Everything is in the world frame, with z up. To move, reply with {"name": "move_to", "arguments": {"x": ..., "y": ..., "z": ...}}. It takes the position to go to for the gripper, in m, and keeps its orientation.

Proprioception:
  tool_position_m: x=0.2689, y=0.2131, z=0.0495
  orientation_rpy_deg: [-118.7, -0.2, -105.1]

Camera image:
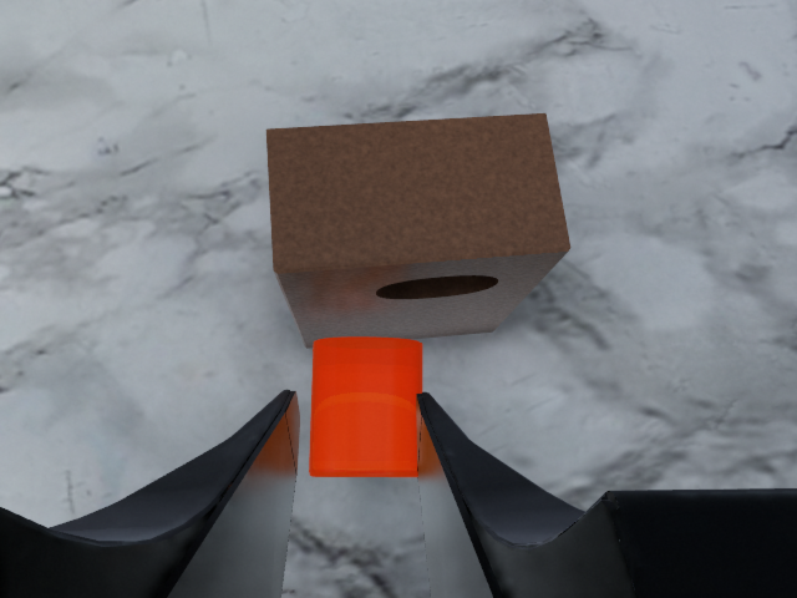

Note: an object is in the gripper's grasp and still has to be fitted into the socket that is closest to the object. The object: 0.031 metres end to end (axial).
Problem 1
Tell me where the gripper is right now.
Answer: x=0.2689, y=0.2131, z=0.0495
